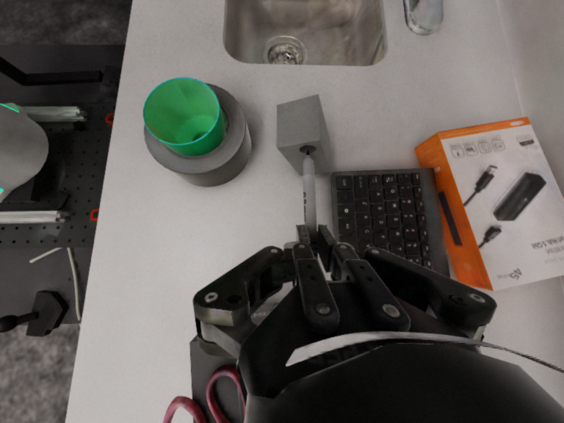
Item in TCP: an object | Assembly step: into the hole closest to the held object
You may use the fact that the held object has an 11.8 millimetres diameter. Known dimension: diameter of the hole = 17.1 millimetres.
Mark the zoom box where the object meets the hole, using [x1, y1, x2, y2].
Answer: [240, 120, 340, 220]
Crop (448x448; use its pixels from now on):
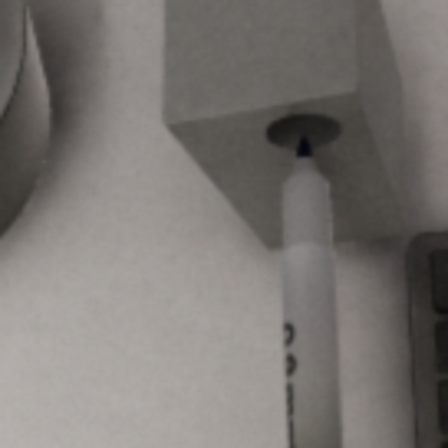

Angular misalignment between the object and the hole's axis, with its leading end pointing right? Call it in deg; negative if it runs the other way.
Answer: -1

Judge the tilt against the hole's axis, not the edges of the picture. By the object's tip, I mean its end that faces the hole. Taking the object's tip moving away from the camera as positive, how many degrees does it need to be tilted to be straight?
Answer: -7°
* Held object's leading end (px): (303, 135)
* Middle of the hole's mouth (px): (303, 132)
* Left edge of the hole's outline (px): (265, 134)
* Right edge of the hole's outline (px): (341, 130)
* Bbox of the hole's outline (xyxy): [265, 113, 341, 149]
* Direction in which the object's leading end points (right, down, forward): [0.00, -0.96, 0.28]
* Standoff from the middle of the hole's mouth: 1.0 mm
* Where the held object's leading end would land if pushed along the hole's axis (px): (303, 131)
